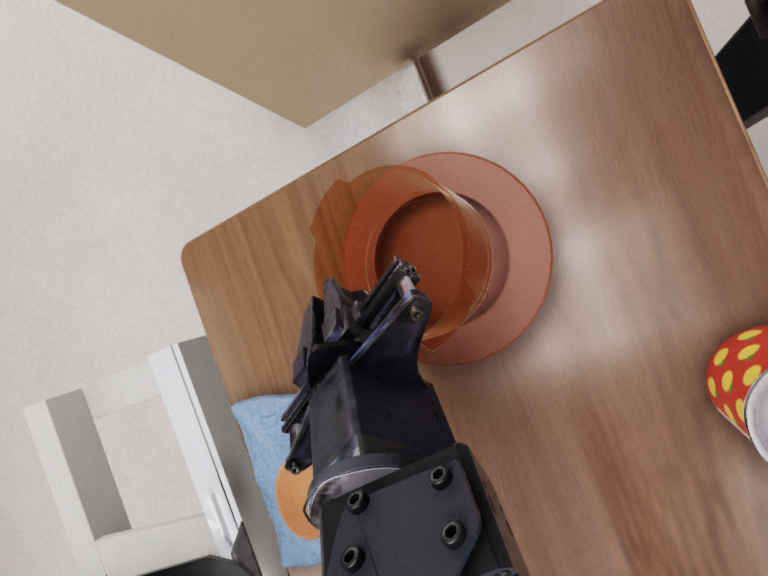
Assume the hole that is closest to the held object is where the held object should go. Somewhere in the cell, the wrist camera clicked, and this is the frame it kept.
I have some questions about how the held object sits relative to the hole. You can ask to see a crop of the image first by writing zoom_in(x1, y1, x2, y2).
zoom_in(300, 120, 560, 380)
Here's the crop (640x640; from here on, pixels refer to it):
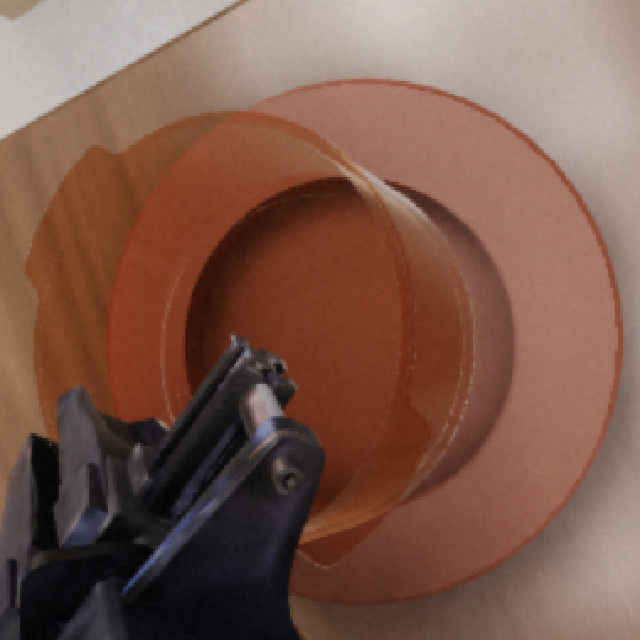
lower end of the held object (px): (301, 352)
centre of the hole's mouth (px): (339, 347)
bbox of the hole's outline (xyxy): [184, 177, 514, 514]
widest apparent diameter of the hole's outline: 338 px
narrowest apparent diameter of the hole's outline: 329 px
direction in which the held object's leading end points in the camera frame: [0.56, 0.01, 0.83]
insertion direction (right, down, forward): [0.37, -0.09, 0.93]

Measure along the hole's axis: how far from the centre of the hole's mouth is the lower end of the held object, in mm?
Can't tell exactly when looking along the axis: about 26 to 52 mm. A side view would help.
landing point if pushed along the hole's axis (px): (337, 348)

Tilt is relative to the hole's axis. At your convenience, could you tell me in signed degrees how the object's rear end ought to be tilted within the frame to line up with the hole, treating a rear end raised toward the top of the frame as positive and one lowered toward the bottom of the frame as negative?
-5°

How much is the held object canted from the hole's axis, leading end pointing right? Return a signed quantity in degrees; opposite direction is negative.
13
